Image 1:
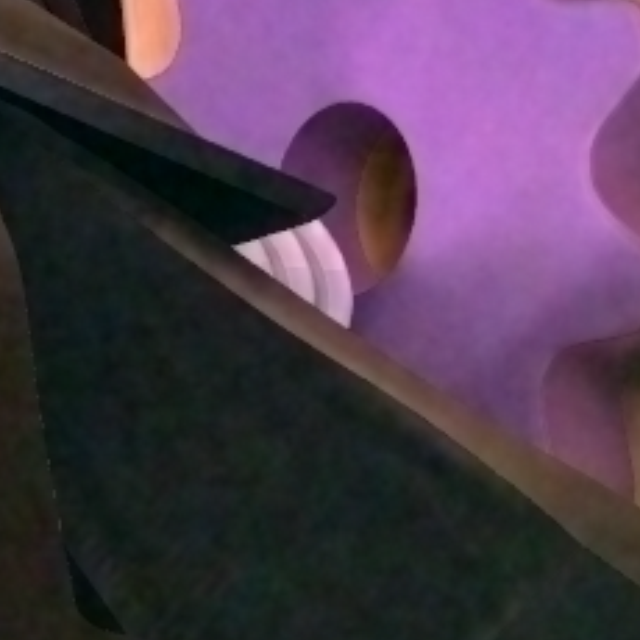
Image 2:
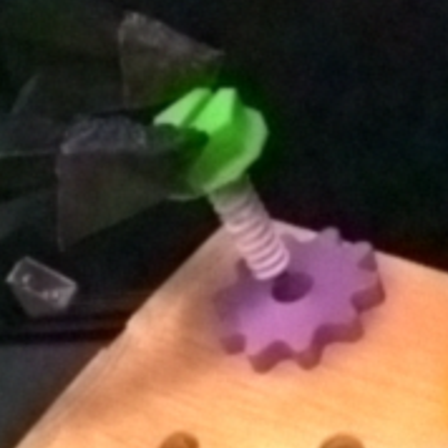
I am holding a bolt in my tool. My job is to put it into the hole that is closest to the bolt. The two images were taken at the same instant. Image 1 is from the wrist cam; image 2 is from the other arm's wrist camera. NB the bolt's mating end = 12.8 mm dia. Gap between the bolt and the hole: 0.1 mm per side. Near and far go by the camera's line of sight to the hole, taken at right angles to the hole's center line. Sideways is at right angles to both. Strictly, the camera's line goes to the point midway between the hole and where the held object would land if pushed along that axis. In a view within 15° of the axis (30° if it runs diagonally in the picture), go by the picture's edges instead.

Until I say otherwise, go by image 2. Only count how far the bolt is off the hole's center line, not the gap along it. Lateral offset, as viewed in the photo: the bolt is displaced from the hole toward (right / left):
Left

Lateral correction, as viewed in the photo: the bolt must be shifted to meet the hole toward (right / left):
Right

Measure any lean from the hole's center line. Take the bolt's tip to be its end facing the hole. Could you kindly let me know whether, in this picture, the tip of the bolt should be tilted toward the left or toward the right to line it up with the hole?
The tip should be tilted toward the left.

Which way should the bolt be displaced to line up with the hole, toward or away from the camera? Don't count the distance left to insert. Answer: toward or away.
toward

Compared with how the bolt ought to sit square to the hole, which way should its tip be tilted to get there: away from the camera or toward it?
Toward it
